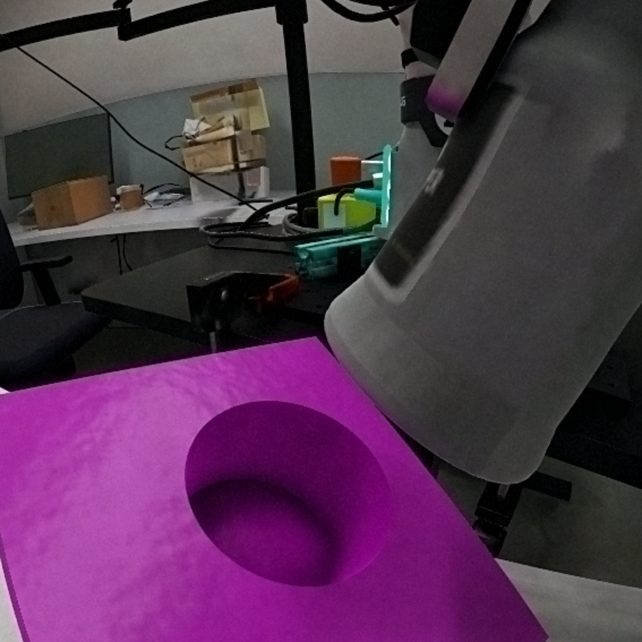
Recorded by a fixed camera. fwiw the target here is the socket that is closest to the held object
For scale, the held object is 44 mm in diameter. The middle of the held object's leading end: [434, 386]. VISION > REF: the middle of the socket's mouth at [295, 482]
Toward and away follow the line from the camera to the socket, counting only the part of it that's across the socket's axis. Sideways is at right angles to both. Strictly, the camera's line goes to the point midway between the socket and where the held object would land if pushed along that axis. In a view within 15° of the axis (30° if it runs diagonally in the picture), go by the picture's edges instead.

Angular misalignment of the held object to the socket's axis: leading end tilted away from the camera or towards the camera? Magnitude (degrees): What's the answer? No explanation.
towards, 12°

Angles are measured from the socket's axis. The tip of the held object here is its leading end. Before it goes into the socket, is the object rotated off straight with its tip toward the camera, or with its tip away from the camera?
It's rotated with its tip toward the camera.

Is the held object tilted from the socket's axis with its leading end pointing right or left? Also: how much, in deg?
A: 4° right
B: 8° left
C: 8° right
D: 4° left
D
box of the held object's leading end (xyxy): [321, 308, 529, 488]
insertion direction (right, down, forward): [-0.22, 0.70, 0.68]
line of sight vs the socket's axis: 39°
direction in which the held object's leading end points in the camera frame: [-0.38, 0.74, 0.55]
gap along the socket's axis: 34.7 mm
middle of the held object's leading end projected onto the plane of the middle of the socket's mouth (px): [352, 496]
